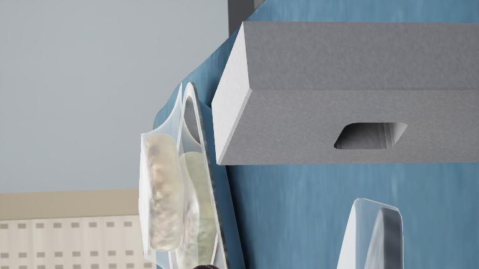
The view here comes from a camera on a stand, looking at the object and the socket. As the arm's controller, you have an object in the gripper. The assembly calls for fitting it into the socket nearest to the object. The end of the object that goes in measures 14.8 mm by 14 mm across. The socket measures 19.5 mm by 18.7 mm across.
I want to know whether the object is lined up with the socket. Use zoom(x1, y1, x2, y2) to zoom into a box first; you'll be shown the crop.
zoom(229, 19, 479, 269)
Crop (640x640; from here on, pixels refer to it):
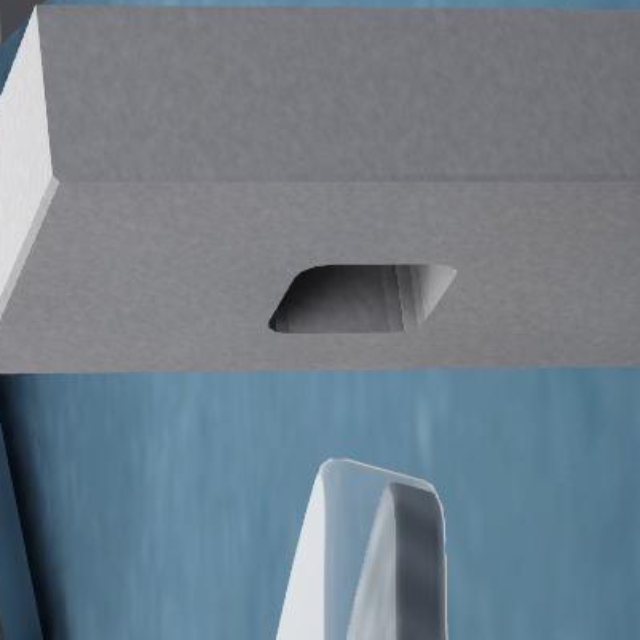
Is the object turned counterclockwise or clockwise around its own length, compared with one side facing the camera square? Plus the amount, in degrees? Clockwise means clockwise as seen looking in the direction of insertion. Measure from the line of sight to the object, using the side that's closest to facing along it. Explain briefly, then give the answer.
Across its leading end, its midline runs from (325, 452) to (434, 482)
Square to the camera, that would run from (321, 459) to (438, 475)
So it's rolled about 18° clockwise
Answer: clockwise, 18°
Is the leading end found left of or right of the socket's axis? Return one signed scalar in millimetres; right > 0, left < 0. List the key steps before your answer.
Leading end at (379, 467), socket at (361, 299)
Gap along the axis ≈ 20.4 mm
Pushed straight in, it lands at (358, 299)
Its miss has a component of 2.7 px left
Scale that way ≈ 8.84 px/mm
Offset = 2.7 / 8.84 = 0.3 mm
Answer: -0.3
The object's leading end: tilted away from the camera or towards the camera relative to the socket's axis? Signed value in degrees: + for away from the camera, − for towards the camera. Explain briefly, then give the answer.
If it were straight, the object would be seen about 70° from end-on
It's seen about 64° from end-on
Its back end leans 70 - 64 = 6° towards the camera, so its leading end points away from the camera
Answer: +6
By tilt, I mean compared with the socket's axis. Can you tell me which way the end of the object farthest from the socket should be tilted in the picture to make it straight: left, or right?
Right
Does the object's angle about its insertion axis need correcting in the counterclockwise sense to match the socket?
Yes.
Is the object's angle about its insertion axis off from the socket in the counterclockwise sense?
No.
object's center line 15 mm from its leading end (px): (363, 589)
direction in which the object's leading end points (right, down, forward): [0.16, -0.87, 0.46]
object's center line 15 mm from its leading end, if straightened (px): (396, 594)
